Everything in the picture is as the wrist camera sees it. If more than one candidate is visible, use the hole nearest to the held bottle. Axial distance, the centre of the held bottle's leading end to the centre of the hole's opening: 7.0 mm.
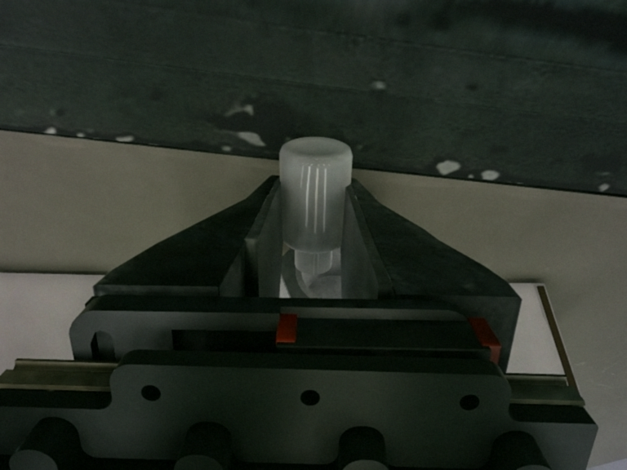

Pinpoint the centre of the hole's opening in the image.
(337, 270)
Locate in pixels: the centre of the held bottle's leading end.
(313, 264)
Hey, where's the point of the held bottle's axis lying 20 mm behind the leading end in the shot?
(314, 209)
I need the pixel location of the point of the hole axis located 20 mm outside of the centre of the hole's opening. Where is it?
(340, 237)
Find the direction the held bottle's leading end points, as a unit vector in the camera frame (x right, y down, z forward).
[-0.02, 0.87, 0.50]
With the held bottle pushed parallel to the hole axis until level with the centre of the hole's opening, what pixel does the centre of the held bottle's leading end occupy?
(313, 274)
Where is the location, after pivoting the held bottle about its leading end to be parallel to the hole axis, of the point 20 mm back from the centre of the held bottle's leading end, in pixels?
(313, 228)
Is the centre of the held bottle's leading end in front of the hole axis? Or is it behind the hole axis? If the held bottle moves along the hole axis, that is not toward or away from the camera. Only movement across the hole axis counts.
in front
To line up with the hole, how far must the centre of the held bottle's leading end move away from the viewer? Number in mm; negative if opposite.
2.2
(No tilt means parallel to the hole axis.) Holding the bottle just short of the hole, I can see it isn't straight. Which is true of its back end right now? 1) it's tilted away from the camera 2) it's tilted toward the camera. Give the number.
1
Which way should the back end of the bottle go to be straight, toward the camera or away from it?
Toward the camera, by 26°.
